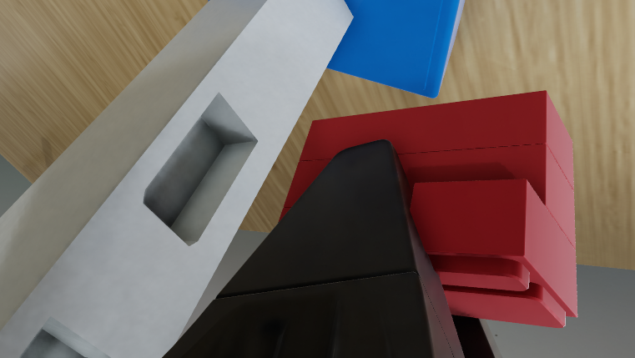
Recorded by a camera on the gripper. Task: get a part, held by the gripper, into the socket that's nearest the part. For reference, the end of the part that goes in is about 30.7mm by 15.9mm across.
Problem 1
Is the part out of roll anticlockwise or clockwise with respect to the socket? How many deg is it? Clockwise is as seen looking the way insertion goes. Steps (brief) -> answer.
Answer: Across its leading end, its midline runs from (289, 285) to (333, 139)
Matched to the socket, that would run from (278, 278) to (340, 147)
So it's rolled about 12° anticlockwise
=> 12° anticlockwise

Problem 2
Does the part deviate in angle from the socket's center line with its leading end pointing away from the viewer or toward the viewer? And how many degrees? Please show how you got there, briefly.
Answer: Leading end at (313, 205)
30 mm back along its center line: (450, 204)
If it were straight, that would be at (453, 201)
The difference has a component of 2.8 px toward the viewer
At about 2.28 px/mm, that's 2.8 / 2.28 = 1.2 mm
Its rear end leans asin(1.2 / 30) = 2° that way, so its leading end points away from the viewer
=> 2° away

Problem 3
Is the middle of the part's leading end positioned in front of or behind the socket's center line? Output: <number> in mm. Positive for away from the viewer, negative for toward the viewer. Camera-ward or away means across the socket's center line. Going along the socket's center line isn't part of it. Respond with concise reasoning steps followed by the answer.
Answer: Leading end at (313, 205), socket at (206, 165)
Gap along the axis ≈ 35.5 mm
Pushed straight in, it lands at (194, 210)
Its miss has a component of 11.7 px toward the viewer
Scale that way ≈ 3.31 px/mm
Offset = 11.7 / 3.31 = 3.5 mm
=> -3.5

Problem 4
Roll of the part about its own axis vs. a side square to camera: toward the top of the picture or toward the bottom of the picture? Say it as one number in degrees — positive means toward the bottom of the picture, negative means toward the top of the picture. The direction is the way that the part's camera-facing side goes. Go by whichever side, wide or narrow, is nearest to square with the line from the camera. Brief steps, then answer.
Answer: Across its leading end, its midline runs from (289, 285) to (333, 139)
Square to the camera, that would run from (311, 289) to (314, 129)
So it's rolled about 25° toward the top of the picture
=> -25

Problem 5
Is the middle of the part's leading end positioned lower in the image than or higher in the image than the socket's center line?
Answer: lower

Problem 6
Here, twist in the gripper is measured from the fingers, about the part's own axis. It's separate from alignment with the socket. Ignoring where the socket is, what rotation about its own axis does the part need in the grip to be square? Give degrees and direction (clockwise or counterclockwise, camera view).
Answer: 12° clockwise

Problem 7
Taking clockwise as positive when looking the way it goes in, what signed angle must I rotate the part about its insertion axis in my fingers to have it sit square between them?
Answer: 12°

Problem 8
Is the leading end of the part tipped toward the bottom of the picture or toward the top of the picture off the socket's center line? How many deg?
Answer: 1° up

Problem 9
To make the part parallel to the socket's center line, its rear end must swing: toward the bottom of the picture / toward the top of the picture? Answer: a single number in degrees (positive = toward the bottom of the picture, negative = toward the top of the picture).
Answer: -1

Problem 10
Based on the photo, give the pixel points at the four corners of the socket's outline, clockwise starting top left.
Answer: (218, 91), (258, 140), (192, 250), (138, 198)

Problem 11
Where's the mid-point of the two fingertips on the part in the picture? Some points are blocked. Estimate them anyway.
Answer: (399, 187)

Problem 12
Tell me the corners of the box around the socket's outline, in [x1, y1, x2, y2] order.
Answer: [138, 91, 258, 250]

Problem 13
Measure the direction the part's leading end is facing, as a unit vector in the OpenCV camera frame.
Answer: [-0.82, 0.17, 0.54]

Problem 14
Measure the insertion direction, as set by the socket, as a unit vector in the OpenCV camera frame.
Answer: [-0.85, 0.18, 0.50]

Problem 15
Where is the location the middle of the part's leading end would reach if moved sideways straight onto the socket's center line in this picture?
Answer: (321, 154)
